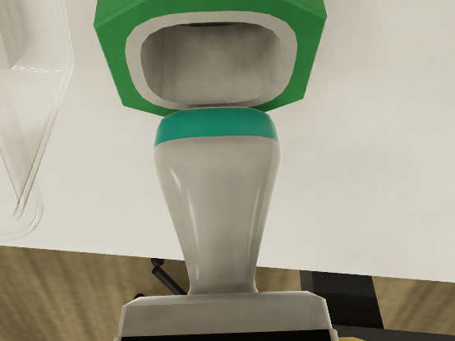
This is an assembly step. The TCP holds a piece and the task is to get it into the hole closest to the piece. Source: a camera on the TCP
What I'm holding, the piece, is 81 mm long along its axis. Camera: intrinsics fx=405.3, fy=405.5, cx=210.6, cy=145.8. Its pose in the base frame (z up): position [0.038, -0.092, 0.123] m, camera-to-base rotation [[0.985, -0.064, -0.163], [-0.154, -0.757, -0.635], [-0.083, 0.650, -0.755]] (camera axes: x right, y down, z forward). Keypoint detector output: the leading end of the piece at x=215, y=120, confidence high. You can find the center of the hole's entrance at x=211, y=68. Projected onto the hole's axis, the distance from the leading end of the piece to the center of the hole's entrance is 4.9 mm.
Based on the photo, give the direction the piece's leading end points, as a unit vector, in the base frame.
[-0.04, 0.47, -0.88]
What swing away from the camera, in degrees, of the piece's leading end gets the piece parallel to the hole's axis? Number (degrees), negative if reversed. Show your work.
Leading end at x=215, y=120
30 mm back along its center line: x=221, y=256
If it were straight, that would be at x=220, y=252
The difference has a component of 5.6 px farther from the camera
At about 1.37 px/mm, that's 5.6 / 1.37 = 4.1 mm
Its rear end leans asin(4.1 / 30) = 8° that way, so its leading end points closer to the camera
Final answer: 8
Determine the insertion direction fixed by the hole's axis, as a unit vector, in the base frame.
[-0.05, 0.34, -0.94]
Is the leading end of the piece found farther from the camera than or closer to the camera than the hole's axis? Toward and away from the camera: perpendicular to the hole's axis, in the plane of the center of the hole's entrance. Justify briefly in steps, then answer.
Leading end at x=215, y=120, hole at x=211, y=68
Gap along the axis ≈ 4.9 mm
Pushed straight in, it lands at x=214, y=103
Its miss has a component of 35.1 px farther from the camera
Scale that way ≈ 2.83 px/mm
Offset = 35.1 / 2.83 = 12.4 mm
Final answer: Farther
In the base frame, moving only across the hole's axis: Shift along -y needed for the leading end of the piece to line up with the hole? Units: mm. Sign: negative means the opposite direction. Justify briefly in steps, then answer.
Move right ≈ -0.3 mm, along [0.99, -0.12, -0.10]
Move farther from the camera ≈ -12.4 mm, along [-0.14, -0.93, -0.33]
y: -0.3 × -0.12 + -12.4 × -0.93 = 11.6 mm
Final answer: -11.6
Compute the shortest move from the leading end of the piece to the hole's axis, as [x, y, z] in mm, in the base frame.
[1.4, 11.6, 4.2]
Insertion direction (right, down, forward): [-0.03, -0.87, 0.50]
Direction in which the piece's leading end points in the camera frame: [-0.03, -0.93, 0.38]
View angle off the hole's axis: 49 degrees
